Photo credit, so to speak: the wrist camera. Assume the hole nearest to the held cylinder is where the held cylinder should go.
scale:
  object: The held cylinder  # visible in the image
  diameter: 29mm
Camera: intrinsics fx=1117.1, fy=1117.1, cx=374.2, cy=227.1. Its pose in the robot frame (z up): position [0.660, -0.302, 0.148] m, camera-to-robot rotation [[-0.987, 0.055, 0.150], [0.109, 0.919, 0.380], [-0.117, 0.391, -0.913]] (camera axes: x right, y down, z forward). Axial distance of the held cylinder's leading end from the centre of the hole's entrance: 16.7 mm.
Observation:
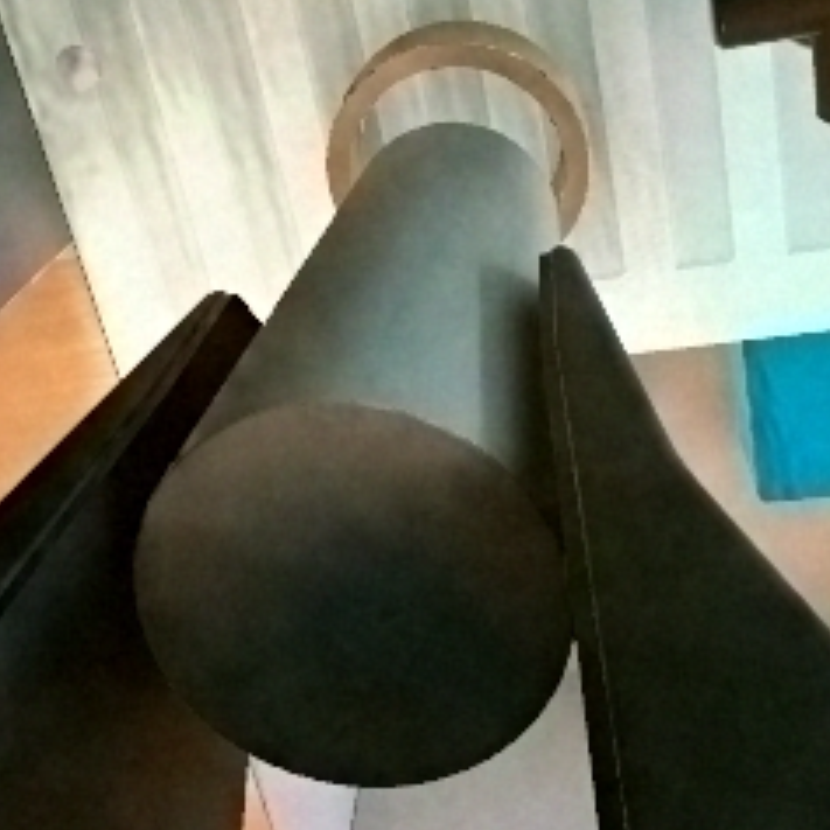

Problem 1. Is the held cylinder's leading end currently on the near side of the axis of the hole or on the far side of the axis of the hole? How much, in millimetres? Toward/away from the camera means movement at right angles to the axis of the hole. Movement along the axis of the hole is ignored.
1.4 mm to the far side
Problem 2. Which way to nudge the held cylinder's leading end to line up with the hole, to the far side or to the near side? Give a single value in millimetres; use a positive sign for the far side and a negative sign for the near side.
-1.4
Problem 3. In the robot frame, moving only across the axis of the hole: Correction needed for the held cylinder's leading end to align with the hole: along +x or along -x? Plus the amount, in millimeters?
0.2 mm +x
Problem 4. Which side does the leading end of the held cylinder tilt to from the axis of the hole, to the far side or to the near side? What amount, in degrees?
6° to the far side
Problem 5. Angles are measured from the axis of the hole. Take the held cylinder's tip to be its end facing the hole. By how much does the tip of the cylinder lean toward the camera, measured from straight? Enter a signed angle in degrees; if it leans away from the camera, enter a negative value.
-6°
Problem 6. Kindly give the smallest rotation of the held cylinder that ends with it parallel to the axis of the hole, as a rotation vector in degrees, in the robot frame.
[-7, -1, 0]
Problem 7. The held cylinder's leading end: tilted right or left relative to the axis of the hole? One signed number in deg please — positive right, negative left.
2
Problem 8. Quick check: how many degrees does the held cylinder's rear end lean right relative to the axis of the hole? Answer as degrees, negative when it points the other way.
-2
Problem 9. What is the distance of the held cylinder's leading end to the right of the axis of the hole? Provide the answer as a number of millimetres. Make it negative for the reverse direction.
0.5
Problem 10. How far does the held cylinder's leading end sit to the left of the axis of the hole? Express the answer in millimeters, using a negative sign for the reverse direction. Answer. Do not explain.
-0.5
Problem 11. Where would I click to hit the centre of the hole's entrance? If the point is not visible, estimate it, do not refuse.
(456, 172)
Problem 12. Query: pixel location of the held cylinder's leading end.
(452, 223)
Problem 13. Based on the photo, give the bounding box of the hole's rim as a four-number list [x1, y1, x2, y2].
[350, 67, 562, 268]
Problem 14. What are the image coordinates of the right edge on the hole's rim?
(564, 186)
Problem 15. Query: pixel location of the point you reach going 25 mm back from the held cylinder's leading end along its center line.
(436, 282)
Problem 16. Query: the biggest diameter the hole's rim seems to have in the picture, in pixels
214
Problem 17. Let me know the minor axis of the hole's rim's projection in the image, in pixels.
200
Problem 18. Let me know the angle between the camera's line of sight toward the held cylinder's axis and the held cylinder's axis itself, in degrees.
17
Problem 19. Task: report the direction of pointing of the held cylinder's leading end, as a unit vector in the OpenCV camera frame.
[0.14, -0.28, 0.95]
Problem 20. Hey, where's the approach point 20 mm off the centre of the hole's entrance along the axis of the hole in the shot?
(449, 223)
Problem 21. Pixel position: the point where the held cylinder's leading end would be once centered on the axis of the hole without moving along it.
(450, 213)
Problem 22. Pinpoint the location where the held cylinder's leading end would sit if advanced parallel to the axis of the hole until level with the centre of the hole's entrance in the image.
(458, 181)
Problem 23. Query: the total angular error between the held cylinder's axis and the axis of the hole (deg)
7
